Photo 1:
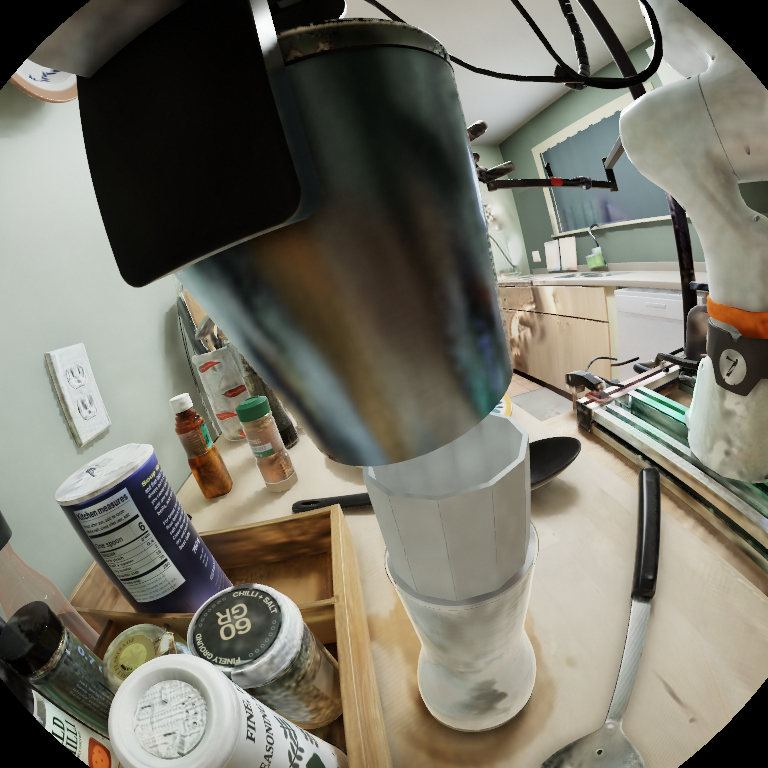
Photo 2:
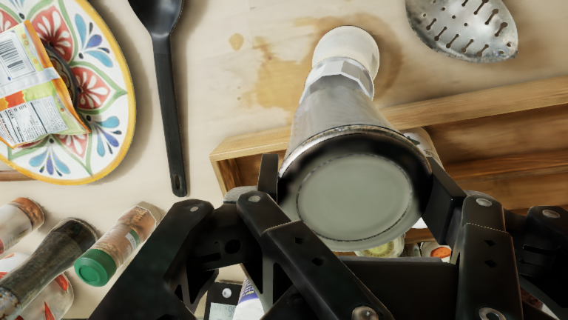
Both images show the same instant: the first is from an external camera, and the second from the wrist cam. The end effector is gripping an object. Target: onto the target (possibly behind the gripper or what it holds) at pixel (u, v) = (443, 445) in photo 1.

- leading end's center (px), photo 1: [407, 387]
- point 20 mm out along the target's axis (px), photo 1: [428, 368]
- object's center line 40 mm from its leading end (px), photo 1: [326, 216]
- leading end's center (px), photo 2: [335, 126]
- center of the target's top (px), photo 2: [334, 107]
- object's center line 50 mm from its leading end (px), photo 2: [348, 183]
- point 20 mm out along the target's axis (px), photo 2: [331, 118]
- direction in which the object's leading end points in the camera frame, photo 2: [0.00, -0.57, 0.82]
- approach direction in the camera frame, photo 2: [0.20, -0.42, 0.89]
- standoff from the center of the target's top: 17.1 mm
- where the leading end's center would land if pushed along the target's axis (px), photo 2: [337, 116]
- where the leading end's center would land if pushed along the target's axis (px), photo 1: [422, 453]

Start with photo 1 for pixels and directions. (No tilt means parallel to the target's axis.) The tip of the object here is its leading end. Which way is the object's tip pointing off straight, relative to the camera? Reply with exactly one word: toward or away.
away

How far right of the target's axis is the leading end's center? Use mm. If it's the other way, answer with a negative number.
-5.5

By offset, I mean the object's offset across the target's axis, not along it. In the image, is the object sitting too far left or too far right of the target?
Left

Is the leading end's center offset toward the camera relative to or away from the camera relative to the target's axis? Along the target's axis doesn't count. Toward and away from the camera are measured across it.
toward
